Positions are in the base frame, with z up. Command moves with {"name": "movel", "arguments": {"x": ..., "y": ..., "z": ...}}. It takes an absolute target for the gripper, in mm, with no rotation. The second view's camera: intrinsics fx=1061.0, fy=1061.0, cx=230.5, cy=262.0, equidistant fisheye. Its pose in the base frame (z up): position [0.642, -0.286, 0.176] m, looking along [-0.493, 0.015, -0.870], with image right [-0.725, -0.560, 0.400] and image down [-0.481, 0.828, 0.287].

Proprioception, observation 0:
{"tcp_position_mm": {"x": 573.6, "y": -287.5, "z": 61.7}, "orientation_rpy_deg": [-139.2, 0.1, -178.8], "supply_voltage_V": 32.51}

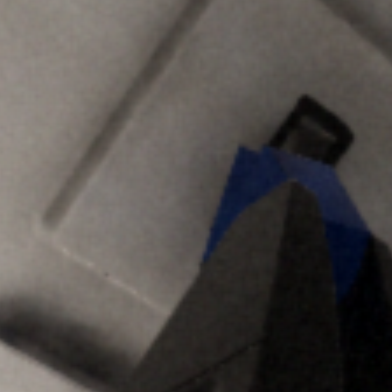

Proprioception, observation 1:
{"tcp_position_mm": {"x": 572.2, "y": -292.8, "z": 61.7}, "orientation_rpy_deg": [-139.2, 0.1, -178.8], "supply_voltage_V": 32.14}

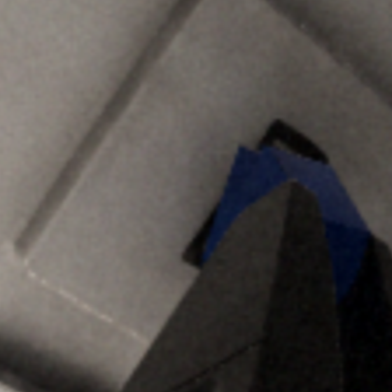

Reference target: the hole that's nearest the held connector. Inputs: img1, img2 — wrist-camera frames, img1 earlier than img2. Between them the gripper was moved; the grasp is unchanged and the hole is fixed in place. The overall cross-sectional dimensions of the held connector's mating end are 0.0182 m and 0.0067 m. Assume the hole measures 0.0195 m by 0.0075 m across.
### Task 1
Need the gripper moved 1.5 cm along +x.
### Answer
{"name": "movel", "arguments": {"x": 587.2, "y": -292.8, "z": 61.7}}
